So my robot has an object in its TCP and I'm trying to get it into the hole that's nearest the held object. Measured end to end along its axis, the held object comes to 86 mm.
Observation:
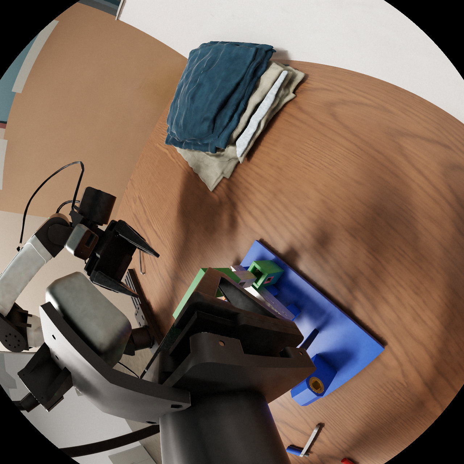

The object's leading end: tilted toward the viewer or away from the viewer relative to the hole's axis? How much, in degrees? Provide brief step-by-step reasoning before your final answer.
If it were straight, the object would be seen about 33° from end-on
It's seen about 28° from end-on
Its rear end leans 33 - 28 = 5° toward the viewer, so its leading end points away from the viewer
=> 5 degrees away

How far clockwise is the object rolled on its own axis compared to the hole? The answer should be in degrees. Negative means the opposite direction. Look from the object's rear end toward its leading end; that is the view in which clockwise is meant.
0
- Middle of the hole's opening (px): (255, 274)
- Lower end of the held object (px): (251, 278)
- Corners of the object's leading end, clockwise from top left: (250, 271), (257, 277), (252, 285), (245, 278)
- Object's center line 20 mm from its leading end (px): (242, 279)
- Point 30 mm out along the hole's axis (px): (241, 276)
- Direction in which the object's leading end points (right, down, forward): [0.55, 0.14, 0.82]
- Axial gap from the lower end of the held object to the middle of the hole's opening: 12.9 mm
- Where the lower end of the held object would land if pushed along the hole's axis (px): (257, 277)
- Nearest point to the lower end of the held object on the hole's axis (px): (249, 275)
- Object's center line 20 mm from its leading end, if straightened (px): (241, 280)
